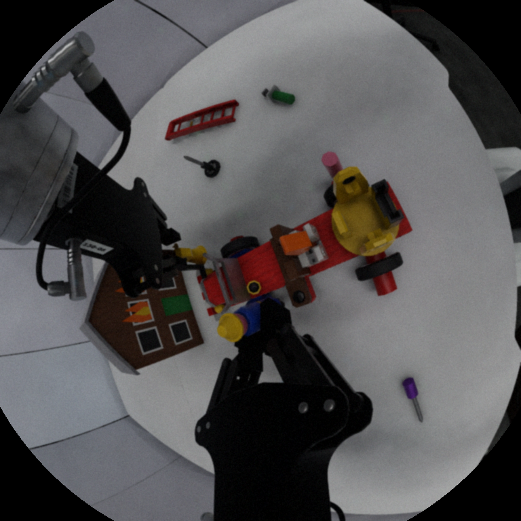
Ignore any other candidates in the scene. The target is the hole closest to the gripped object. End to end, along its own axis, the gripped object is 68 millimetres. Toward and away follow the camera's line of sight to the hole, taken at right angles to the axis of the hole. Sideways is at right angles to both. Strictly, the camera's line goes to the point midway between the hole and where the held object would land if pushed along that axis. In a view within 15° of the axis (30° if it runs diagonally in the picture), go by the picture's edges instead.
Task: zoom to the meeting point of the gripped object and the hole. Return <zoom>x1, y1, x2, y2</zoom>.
<zoom>230, 250, 330, 350</zoom>
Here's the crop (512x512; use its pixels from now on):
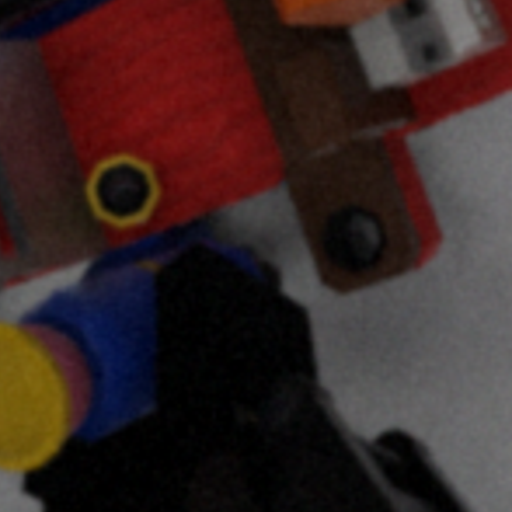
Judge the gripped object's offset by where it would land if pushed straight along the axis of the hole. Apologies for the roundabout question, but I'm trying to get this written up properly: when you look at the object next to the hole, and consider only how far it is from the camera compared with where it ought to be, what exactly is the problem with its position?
It's too close to the camera
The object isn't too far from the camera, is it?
No, it isn't.
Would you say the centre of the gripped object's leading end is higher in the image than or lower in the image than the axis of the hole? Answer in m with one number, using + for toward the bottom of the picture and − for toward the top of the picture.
-0.001
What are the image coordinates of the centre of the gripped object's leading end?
(269, 277)
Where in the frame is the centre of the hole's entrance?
(353, 239)
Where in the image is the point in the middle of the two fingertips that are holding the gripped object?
(165, 329)
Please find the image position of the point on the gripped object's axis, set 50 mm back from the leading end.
(68, 369)
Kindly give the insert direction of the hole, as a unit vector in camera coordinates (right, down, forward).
[0.51, -0.02, 0.86]
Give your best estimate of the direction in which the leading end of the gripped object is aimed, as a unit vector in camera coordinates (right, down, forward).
[0.52, -0.01, 0.86]
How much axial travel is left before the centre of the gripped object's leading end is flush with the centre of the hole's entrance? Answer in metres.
0.040 m
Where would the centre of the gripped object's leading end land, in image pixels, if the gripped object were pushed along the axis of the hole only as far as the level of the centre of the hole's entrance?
(359, 231)
